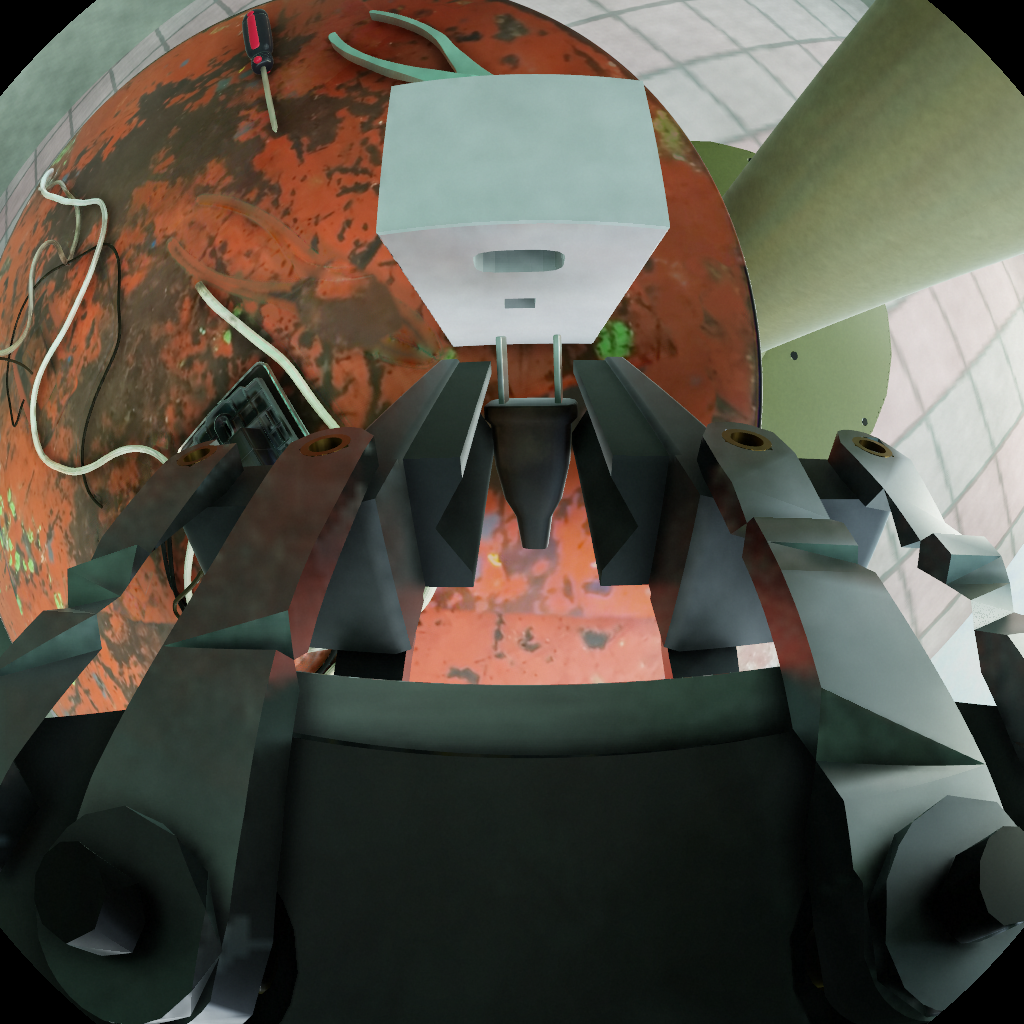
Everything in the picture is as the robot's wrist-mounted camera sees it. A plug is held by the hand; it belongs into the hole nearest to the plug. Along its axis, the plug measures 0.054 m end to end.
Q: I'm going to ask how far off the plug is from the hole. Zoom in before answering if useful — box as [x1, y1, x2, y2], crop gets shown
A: [210, 120, 730, 640]
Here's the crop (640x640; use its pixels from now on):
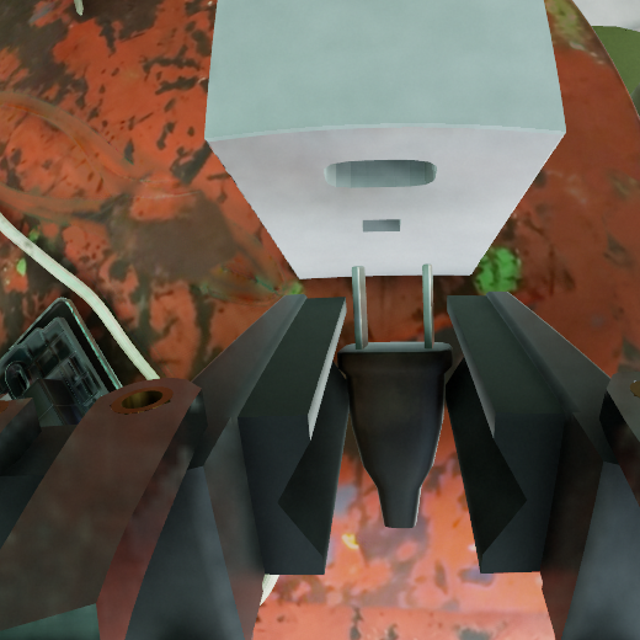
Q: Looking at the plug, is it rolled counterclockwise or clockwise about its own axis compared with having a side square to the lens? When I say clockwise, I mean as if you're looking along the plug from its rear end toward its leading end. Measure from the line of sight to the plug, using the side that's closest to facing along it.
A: Counterclockwise
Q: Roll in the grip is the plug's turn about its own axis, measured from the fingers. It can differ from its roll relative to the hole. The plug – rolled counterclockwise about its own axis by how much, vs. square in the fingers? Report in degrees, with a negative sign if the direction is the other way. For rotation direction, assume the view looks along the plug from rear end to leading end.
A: 8
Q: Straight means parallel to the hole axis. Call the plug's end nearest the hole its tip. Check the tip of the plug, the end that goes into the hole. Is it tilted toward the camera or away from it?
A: Toward the camera
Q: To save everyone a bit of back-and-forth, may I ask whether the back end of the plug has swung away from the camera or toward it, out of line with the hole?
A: Away
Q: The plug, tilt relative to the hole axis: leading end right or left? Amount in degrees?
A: Left, 1 degree
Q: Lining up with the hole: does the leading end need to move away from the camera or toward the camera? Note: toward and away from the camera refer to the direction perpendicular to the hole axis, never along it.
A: Away
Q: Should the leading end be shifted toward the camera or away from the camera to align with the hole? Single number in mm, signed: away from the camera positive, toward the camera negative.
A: 4.4
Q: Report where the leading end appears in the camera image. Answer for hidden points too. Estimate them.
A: [392, 264]
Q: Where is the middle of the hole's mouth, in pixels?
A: [380, 174]
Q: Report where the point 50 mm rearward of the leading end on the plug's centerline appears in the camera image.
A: [400, 506]
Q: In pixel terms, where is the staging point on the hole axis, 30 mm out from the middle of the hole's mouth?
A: [384, 314]
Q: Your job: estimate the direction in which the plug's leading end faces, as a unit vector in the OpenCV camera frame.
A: [-0.04, -0.92, -0.38]
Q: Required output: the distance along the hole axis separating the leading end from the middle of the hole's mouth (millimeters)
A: 21.0 mm
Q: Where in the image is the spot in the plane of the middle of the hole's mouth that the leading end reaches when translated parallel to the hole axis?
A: [389, 165]
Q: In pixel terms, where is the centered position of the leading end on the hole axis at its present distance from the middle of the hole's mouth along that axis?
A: [383, 270]
